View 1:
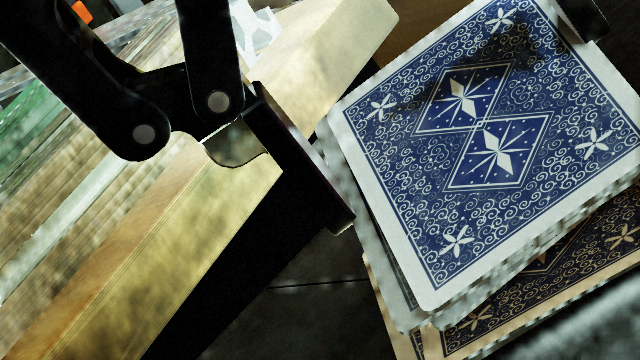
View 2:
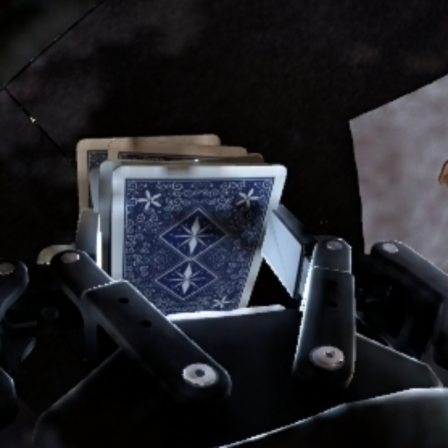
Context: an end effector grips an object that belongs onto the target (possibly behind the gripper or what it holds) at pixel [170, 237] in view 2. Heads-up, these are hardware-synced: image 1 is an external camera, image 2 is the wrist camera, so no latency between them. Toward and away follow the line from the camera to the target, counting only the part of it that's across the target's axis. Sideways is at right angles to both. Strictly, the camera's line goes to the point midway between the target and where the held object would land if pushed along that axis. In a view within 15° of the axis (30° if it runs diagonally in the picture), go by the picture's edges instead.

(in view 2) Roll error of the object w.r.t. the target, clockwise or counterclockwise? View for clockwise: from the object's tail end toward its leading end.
Counterclockwise
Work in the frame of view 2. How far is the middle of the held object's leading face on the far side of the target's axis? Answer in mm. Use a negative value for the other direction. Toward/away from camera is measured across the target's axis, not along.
-4.5
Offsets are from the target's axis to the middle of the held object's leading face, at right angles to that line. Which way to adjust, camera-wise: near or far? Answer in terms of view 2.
Far.
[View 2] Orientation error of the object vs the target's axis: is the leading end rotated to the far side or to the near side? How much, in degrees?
Near side, 13°
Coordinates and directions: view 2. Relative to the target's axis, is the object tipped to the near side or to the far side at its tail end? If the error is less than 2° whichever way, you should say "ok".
Far side
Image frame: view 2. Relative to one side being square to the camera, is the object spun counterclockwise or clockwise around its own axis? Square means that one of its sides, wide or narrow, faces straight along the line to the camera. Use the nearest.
Clockwise
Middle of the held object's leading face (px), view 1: [475, 148]
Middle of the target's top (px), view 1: [530, 224]
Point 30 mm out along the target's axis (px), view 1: [466, 121]
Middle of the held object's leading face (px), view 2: [178, 250]
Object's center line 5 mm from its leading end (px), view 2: [179, 259]
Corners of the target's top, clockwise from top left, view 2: [108, 139], [249, 147], [218, 312], [95, 315]
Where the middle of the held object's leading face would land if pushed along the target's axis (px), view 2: [167, 229]
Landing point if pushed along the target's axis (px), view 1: [521, 222]
